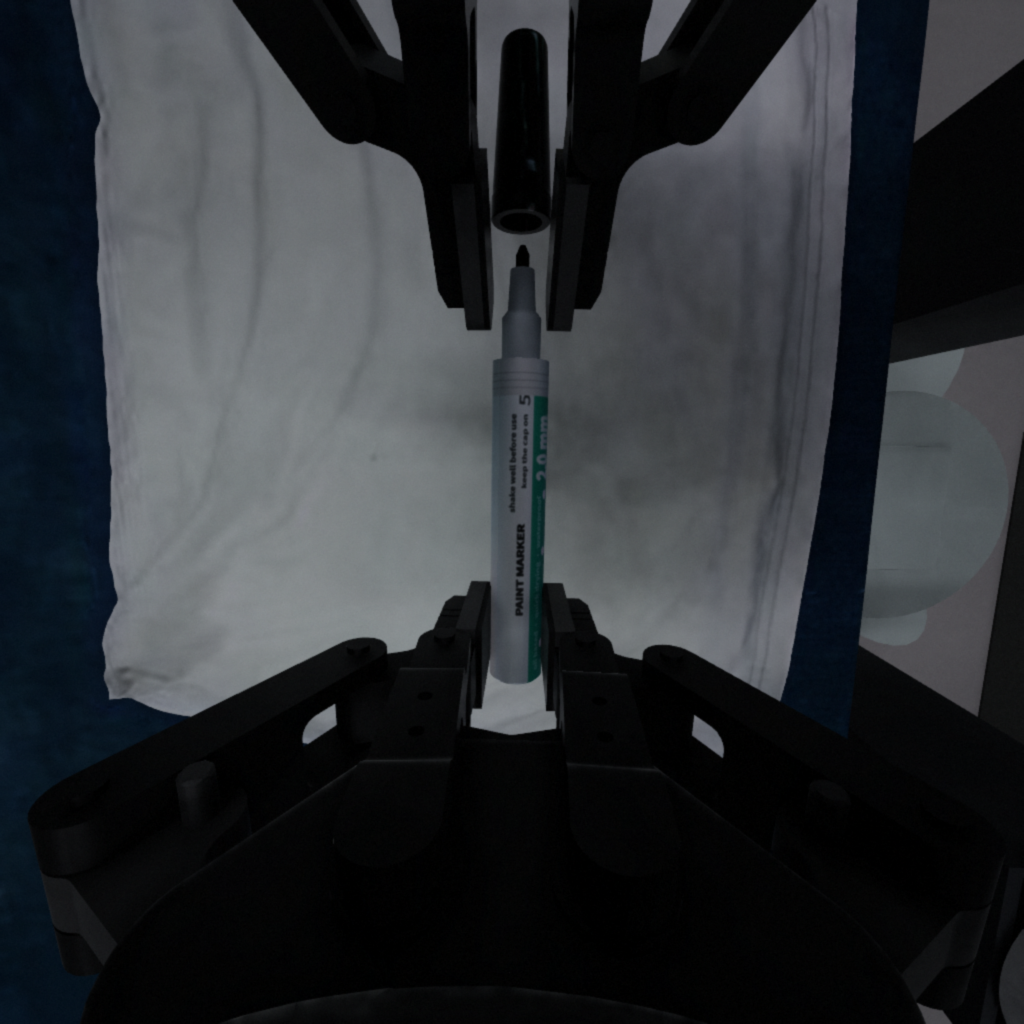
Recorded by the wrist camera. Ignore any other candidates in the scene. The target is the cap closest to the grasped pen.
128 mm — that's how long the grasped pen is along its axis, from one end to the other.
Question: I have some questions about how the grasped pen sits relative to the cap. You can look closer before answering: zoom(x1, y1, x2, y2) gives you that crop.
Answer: zoom(410, 170, 610, 370)
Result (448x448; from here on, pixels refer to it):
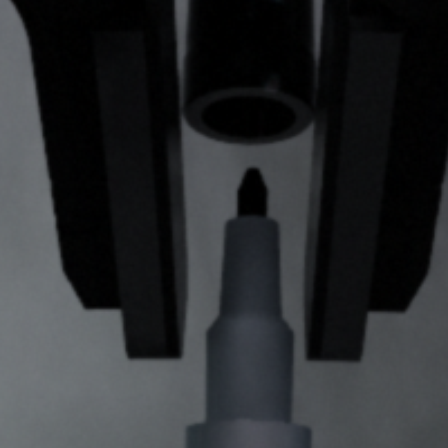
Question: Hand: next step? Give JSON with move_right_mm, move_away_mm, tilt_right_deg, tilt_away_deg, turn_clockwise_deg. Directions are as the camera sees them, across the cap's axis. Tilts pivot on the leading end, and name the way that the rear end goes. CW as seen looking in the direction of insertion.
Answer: {"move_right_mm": -0.7, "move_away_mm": -1.7, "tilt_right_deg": 0, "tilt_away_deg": 0, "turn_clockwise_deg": 0}
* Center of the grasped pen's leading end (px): (253, 169)
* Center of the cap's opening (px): (248, 117)
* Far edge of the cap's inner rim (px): (248, 138)
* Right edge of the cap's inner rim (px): (296, 118)
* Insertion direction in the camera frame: [0.02, -0.99, -0.14]
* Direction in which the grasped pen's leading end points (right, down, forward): [0.02, -0.99, -0.15]
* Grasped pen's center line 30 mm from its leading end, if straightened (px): (247, 417)
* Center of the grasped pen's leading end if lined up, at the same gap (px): (247, 163)
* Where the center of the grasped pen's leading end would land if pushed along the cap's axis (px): (253, 123)
